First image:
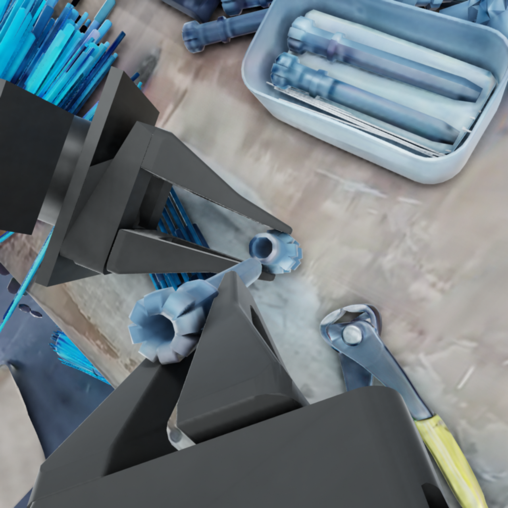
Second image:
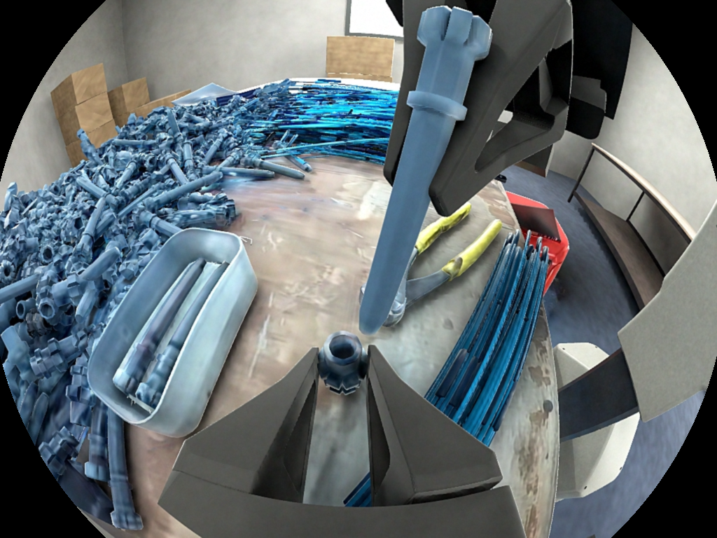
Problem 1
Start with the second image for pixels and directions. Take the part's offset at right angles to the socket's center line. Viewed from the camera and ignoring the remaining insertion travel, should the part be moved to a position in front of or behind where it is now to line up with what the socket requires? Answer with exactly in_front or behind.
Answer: in_front

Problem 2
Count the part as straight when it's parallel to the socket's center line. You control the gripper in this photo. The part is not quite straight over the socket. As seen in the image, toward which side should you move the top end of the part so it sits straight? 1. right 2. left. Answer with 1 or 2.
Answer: 2

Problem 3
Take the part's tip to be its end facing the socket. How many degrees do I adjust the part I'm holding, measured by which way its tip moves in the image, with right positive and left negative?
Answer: 7°

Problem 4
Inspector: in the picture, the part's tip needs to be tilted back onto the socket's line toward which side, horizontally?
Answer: Right

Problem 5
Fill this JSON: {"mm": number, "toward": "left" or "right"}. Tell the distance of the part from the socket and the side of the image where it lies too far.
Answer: {"mm": 9, "toward": "right"}

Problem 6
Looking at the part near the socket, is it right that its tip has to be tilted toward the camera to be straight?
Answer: No
